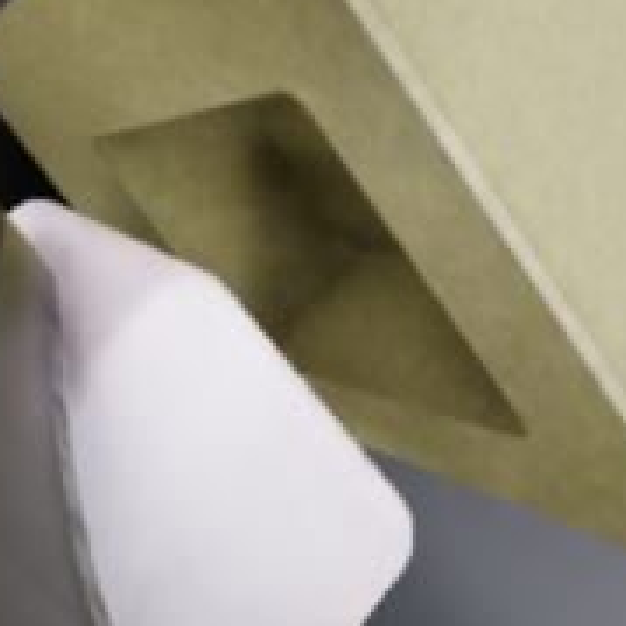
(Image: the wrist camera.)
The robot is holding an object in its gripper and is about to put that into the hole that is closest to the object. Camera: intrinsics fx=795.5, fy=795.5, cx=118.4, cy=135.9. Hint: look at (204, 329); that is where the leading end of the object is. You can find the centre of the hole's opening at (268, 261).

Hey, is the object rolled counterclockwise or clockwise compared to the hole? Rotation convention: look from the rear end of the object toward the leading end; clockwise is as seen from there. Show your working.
Across its leading end, its midline runs from (103, 212) to (293, 432)
Matched to the hole, that would run from (97, 210) to (303, 438)
So it's rolled about 6° clockwise
Final answer: Clockwise

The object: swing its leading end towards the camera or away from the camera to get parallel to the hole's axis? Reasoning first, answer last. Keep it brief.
If it were straight, the object would be seen about 74° from end-on
It's seen about 82° from end-on
Its rear end leans 82 - 74 = 8° away from the camera, so its leading end points towards the camera
Final answer: Away

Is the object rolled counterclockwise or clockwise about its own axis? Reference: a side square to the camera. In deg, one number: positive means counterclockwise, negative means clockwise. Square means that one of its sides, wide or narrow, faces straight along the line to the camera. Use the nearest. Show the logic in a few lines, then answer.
Across its leading end, its midline runs from (103, 212) to (293, 432)
Square to the camera, that would run from (88, 216) to (332, 452)
So it's rolled about 32° clockwise
Final answer: -32

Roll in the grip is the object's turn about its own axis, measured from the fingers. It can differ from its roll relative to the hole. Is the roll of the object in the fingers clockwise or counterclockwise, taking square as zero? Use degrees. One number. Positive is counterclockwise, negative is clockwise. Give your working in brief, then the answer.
Across its leading end, its midline runs from (103, 212) to (293, 432)
Square in the fingers, that would run from (104, 213) to (292, 431)
So it's rolled about 1° counterclockwise
Final answer: 1

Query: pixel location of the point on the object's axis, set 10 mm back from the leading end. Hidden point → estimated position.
(112, 428)

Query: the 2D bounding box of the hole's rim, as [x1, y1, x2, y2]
[88, 87, 538, 444]

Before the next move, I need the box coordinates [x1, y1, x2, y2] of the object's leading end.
[41, 186, 436, 532]

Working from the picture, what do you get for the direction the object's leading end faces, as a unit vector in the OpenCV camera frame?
[0.70, -0.67, 0.24]

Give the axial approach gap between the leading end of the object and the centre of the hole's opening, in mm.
7.7 mm

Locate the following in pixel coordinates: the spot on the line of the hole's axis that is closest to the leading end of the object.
(203, 328)

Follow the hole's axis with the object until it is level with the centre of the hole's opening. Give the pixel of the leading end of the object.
(268, 262)

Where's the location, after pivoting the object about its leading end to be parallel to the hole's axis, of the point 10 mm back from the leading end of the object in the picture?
(111, 425)
